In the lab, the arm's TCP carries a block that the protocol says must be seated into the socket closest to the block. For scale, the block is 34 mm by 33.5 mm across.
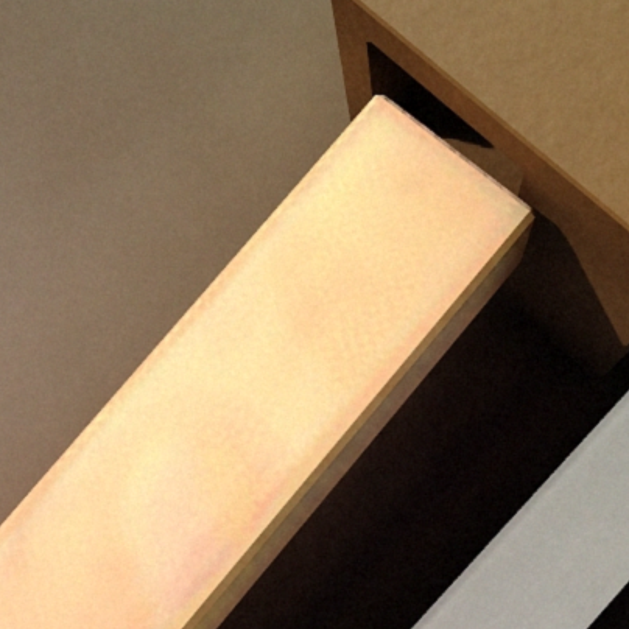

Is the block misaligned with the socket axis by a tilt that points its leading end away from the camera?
No

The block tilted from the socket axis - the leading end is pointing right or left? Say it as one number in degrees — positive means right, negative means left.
-4

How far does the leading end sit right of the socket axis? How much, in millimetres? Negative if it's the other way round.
6.3

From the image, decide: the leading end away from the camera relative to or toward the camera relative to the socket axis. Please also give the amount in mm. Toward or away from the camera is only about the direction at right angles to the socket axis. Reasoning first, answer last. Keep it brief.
Leading end at [455, 180], socket at [441, 143]
Gap along the axis ≈ 2.8 mm
Pushed straight in, it lands at [466, 169]
Its miss has a component of 1.3 px away from the camera
Scale that way ≈ 1.6 px/mm
Offset = 1.3 / 1.6 = 0.8 mm
Answer: Away, 0.8 mm
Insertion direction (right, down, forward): [0.69, -0.71, 0.15]
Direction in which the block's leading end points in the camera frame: [0.64, -0.76, 0.12]
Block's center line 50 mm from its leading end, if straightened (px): [258, 384]
